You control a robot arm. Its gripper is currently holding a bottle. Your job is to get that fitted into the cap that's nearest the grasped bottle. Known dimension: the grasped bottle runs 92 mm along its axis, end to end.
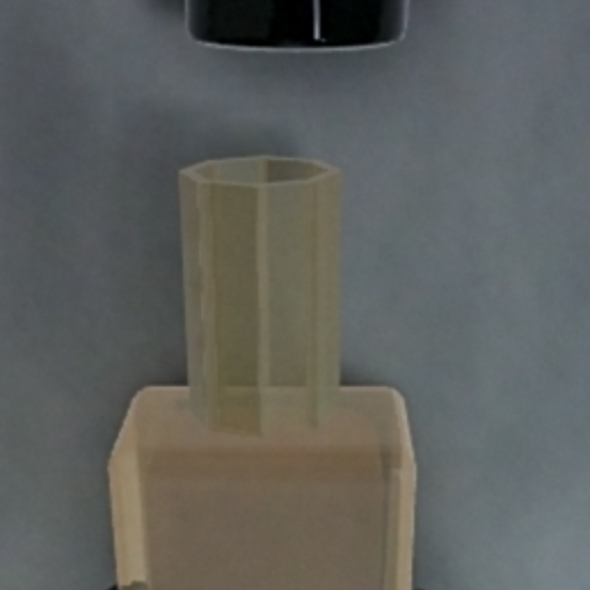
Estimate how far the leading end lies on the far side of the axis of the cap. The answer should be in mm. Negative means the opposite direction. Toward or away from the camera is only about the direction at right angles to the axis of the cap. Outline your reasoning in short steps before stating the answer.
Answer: Leading end at x=260, y=170, cap at x=296, y=40
Gap along the axis ≈ 12.5 mm
Pushed straight in, it lands at x=259, y=40
Its miss has a component of 0.3 px further from the camera
Scale that way ≈ 1.02 px/mm
Offset = 0.3 / 1.02 = 0.3 mm
=> 0.3

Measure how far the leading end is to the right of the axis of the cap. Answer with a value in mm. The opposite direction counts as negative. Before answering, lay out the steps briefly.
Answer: Leading end at x=260, y=170, cap at x=296, y=40
Gap along the axis ≈ 12.5 mm
Pushed straight in, it lands at x=259, y=40
Its miss has a component of 37.2 px to the left
Scale that way ≈ 10.2 px/mm
Offset = 37.2 / 10.2 = 3.6 mm
=> -3.6

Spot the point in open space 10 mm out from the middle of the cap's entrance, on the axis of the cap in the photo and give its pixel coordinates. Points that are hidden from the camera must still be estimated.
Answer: x=295, y=145

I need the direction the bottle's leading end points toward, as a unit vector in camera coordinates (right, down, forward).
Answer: [-0.01, -0.89, -0.45]

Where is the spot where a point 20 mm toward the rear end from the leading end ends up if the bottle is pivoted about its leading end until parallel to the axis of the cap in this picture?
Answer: x=261, y=355

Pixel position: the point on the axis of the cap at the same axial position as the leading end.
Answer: x=295, y=171
